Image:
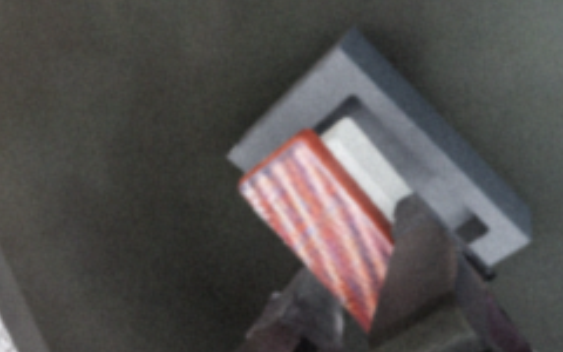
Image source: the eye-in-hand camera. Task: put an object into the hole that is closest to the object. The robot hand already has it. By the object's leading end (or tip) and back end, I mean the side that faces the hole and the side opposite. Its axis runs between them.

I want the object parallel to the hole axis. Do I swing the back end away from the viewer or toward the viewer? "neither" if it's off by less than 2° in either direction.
away

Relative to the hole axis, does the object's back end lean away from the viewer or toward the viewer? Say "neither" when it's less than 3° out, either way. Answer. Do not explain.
toward

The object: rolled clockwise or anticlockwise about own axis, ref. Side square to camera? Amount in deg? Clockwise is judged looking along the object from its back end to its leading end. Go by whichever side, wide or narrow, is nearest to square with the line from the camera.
34° clockwise

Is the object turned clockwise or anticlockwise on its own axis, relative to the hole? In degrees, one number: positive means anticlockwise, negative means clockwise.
-4

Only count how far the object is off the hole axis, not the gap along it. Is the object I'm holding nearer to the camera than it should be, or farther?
It's nearer than it should be.

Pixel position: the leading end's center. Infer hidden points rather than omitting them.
[379, 227]

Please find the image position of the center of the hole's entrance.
[388, 191]

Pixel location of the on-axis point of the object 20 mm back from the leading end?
[368, 259]

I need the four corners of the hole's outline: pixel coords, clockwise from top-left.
[285, 153], [352, 92], [491, 230], [419, 276]

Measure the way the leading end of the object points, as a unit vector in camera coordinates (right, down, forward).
[0.17, -0.42, 0.89]

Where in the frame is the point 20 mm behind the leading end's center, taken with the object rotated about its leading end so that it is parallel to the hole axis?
[366, 267]

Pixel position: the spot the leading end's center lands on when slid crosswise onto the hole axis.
[371, 245]

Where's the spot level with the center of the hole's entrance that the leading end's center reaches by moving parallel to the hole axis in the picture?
[396, 174]
